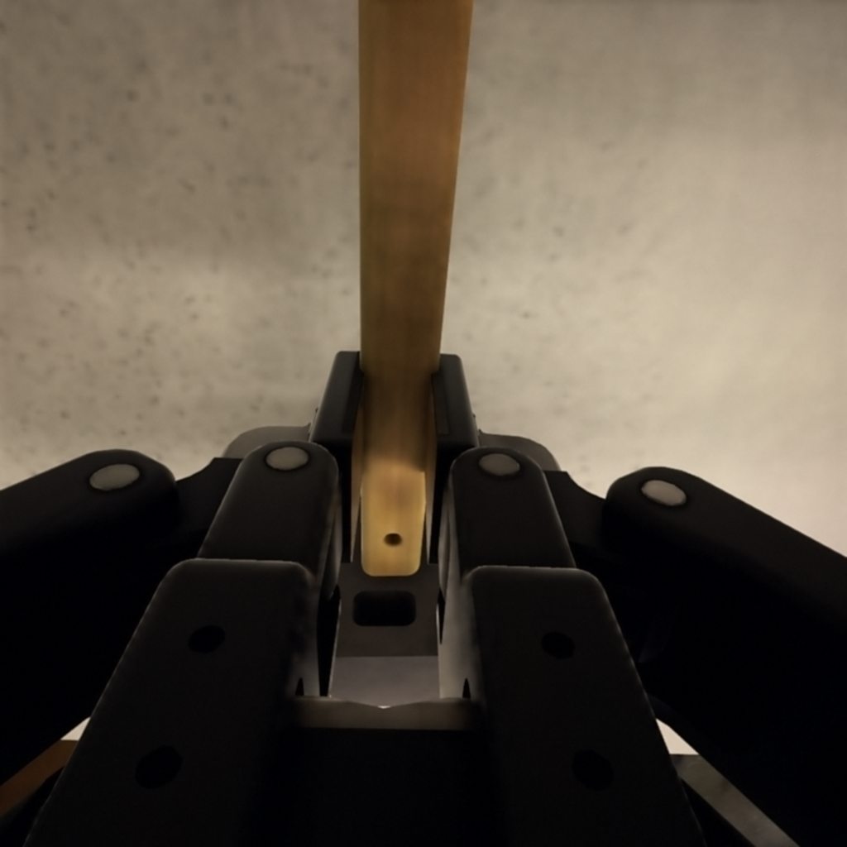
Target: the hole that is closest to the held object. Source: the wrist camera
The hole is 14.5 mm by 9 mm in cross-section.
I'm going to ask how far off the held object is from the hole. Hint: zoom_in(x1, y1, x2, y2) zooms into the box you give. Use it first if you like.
zoom_in(240, 410, 500, 670)
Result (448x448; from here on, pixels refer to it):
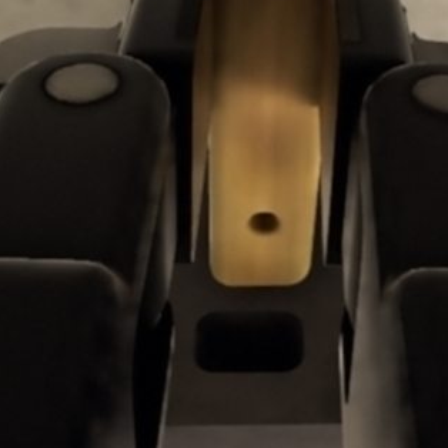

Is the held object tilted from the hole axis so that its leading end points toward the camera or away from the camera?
Toward

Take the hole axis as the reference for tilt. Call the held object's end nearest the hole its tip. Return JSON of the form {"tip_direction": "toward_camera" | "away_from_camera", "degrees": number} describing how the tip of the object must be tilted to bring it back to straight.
{"tip_direction": "away_from_camera", "degrees": 6}

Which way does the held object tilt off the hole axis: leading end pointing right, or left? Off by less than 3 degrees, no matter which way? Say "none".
none

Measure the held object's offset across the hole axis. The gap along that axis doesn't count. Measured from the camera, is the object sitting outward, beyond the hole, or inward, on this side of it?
Outward

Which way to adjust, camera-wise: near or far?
Near.

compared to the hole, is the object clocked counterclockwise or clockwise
counterclockwise

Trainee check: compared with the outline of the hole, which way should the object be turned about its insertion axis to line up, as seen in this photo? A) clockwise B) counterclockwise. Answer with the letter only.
A

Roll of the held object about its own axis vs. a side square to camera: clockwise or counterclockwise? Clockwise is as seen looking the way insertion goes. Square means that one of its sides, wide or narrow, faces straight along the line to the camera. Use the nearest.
Counterclockwise

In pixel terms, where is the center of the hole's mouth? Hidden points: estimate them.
(249,341)

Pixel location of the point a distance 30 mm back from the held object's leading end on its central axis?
(267,95)

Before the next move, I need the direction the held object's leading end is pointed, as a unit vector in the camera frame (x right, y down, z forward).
[-0.06, 0.82, 0.57]

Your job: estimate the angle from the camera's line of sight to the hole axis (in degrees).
31 degrees

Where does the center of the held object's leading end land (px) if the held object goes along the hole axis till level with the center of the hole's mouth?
(259,295)

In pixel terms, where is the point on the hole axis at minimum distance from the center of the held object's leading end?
(249,316)
